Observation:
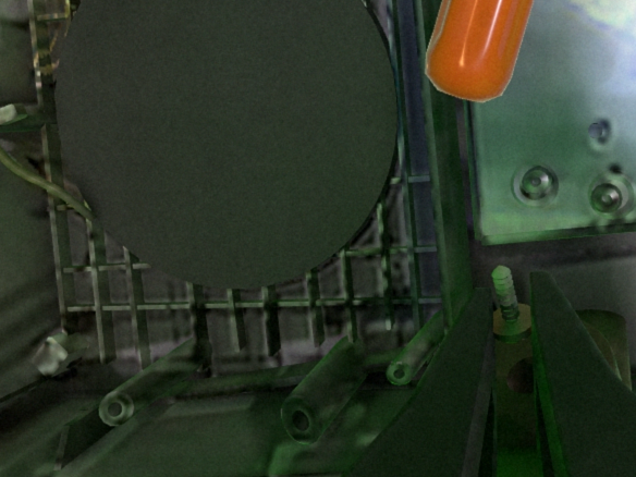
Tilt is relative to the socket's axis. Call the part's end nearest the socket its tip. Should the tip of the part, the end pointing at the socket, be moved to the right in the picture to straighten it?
Yes
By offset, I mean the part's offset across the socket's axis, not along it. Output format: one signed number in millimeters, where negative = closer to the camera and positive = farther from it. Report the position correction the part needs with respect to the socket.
4.0
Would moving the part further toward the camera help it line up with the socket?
No
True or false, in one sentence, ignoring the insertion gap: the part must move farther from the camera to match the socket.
True, it must move farther from the camera.
